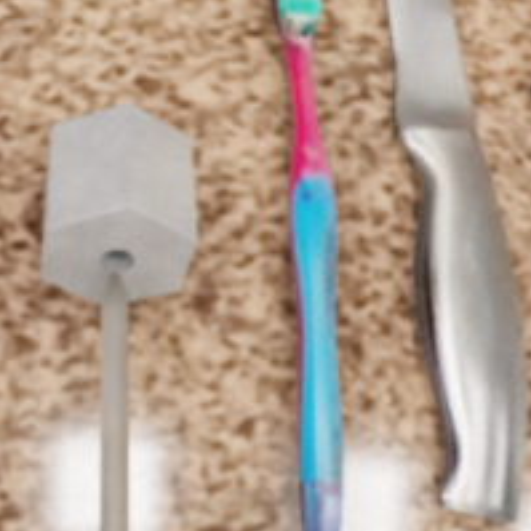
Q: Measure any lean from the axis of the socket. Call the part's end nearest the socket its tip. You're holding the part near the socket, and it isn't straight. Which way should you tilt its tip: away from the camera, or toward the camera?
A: away

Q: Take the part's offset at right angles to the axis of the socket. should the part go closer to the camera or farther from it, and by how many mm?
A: closer to the camera, 3.4 mm

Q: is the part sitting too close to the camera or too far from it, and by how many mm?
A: too far from the camera, 3.4 mm

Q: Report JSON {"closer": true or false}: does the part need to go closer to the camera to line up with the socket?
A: {"closer": true}
